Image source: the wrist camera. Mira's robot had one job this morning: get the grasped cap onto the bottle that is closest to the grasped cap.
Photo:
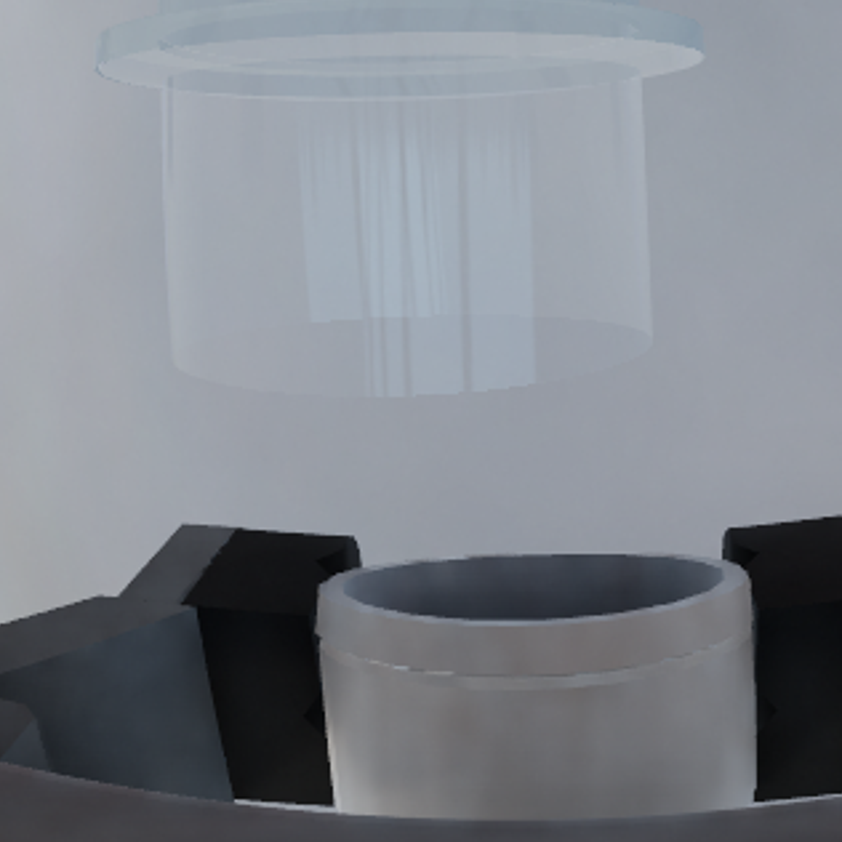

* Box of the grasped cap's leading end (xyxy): [315, 550, 751, 626]
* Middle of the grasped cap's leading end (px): (533, 581)
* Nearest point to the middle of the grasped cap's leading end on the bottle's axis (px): (439, 683)
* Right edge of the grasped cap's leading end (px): (745, 566)
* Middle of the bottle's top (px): (400, 82)

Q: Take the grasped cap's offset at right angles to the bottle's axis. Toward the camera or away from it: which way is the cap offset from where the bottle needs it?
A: Away

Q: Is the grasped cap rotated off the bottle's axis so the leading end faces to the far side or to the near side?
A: Far side

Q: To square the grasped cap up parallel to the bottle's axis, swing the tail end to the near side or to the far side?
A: Far side
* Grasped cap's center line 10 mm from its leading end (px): (540, 709)
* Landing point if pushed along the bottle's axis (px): (508, 99)
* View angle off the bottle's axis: 85°
